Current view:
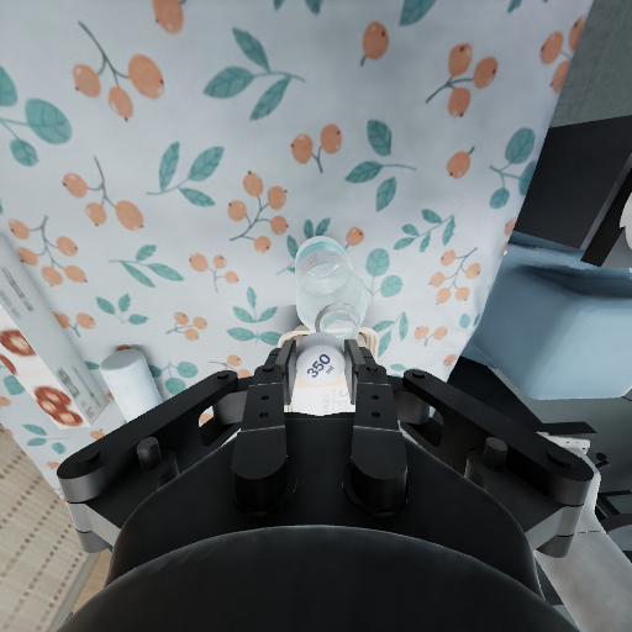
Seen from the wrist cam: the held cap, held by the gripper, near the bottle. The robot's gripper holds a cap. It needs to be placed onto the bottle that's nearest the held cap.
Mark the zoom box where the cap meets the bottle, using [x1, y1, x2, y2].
[280, 270, 420, 410]
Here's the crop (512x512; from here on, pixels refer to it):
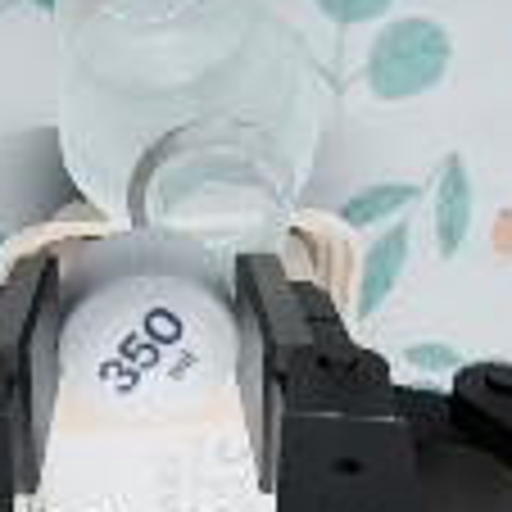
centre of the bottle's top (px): (223, 239)
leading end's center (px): (144, 298)
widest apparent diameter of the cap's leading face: 171 px
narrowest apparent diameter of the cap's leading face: 139 px
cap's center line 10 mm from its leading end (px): (147, 335)
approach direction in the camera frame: [-0.07, -0.50, 0.87]
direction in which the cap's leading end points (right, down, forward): [-0.04, -0.48, 0.88]
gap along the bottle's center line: 8 mm
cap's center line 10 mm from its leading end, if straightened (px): (149, 336)
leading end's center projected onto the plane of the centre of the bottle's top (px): (140, 270)

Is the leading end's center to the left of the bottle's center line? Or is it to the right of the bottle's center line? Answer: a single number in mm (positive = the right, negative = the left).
-16

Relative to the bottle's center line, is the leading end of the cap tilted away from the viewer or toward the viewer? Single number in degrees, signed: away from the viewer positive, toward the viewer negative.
+2

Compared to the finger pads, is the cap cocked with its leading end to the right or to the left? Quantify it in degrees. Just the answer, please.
left, 3°

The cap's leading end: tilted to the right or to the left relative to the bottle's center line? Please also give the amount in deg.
right, 2°

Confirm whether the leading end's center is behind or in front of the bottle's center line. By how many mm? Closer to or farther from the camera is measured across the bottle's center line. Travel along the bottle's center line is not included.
behind, 3 mm

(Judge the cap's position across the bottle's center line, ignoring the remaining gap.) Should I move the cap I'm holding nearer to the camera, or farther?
I should move it nearer.
